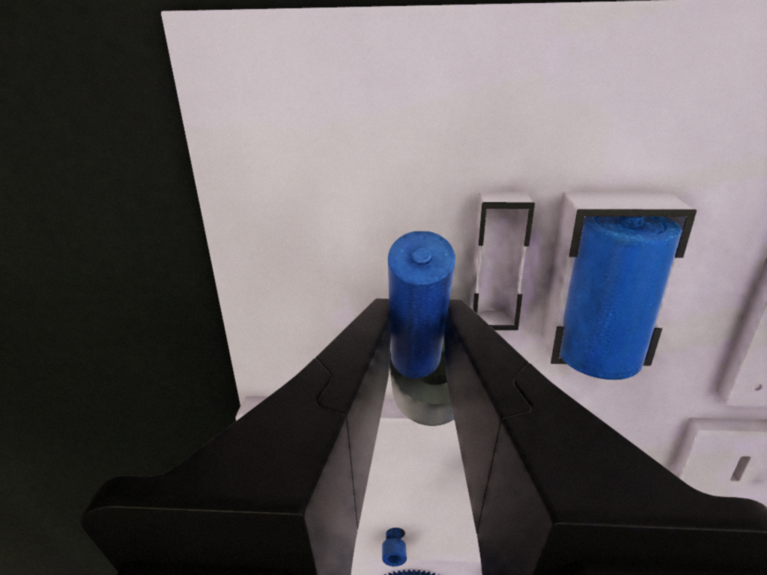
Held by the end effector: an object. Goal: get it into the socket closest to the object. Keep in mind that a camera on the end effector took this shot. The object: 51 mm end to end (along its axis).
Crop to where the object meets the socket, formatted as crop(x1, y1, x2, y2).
crop(290, 210, 490, 410)
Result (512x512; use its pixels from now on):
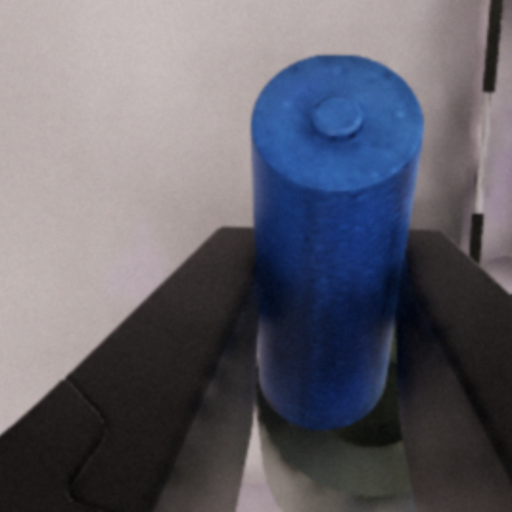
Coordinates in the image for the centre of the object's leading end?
(321, 374)
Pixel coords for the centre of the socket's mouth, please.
(370, 382)
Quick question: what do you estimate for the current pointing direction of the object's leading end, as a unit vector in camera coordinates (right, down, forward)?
[0.03, 0.55, 0.84]
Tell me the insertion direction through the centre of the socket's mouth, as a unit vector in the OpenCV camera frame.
[0.05, 0.46, 0.89]
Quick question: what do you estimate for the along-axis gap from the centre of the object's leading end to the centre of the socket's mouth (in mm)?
4.1 mm
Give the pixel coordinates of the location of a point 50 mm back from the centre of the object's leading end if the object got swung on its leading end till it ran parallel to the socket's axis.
(325, 170)
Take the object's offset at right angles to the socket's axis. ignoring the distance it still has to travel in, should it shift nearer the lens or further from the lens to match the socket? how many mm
further from the lens, 0.9 mm
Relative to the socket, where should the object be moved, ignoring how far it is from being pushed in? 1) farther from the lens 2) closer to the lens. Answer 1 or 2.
1
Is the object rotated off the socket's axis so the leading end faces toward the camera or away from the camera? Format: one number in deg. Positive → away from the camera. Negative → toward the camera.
-6
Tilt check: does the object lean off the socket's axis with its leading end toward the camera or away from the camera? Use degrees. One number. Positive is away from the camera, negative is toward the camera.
-6
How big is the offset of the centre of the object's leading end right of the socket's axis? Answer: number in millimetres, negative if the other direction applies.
-5.7
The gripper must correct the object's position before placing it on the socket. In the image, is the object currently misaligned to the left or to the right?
To the left
